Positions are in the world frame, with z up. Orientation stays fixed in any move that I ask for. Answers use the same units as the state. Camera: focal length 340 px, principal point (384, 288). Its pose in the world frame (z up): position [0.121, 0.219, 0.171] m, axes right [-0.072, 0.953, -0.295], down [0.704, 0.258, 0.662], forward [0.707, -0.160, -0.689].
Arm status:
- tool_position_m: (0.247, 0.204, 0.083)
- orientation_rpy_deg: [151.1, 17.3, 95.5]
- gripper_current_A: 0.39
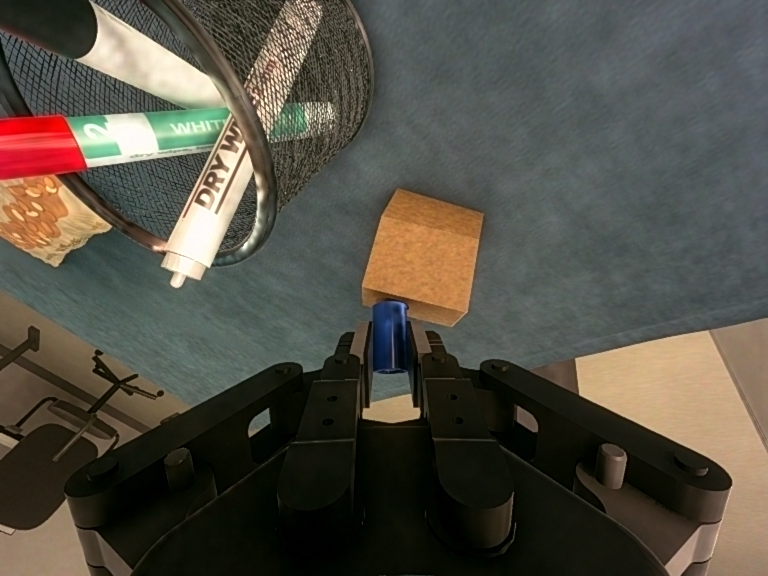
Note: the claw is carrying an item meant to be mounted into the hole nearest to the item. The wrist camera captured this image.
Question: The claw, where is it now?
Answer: (0.247, 0.204, 0.083)
